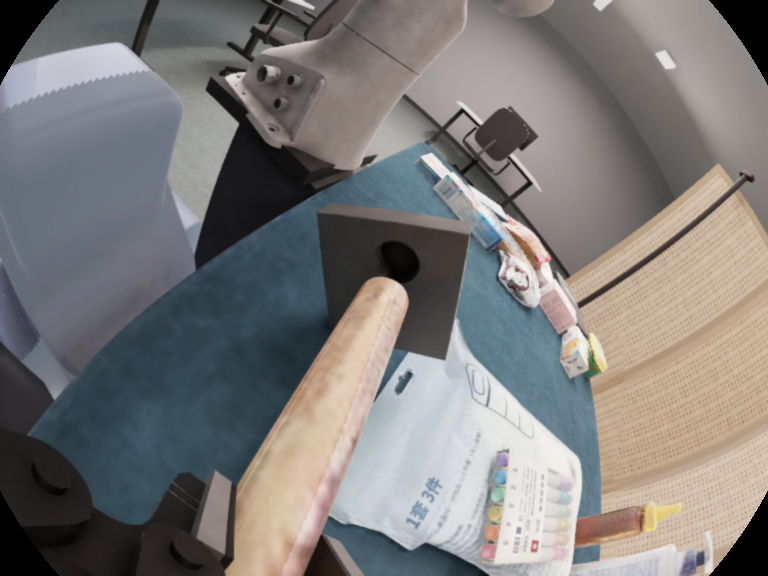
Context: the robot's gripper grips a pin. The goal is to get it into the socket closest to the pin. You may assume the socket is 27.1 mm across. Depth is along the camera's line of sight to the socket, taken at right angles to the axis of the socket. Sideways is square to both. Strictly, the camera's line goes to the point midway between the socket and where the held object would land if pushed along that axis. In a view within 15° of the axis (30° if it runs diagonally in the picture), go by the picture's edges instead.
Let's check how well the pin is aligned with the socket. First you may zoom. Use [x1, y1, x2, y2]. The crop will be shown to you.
[230, 170, 520, 460]
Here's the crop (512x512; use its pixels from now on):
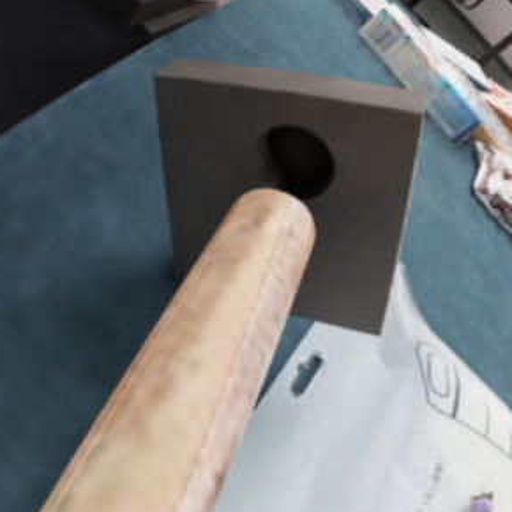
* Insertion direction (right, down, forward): [0.33, -0.54, 0.78]
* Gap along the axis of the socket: 24.0 mm
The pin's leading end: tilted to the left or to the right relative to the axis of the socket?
Left
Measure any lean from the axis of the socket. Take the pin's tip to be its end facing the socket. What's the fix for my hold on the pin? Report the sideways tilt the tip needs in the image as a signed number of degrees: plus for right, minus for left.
2°
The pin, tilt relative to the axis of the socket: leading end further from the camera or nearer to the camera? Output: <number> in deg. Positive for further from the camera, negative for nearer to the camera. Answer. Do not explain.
5
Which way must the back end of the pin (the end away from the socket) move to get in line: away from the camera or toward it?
Away from the camera
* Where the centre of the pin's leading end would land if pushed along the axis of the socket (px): x=298, y=182
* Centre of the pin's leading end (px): x=273, y=224
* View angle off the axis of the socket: 34°
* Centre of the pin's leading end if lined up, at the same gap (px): x=267, y=203
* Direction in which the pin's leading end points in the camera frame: [0.26, -0.49, 0.83]
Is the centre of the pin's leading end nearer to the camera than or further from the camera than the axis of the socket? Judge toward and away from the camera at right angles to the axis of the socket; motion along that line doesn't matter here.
Further
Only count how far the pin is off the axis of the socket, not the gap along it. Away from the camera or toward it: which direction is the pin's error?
Away from the camera.
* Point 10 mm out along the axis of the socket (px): x=282, y=179
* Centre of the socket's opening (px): x=292, y=163
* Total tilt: 6°
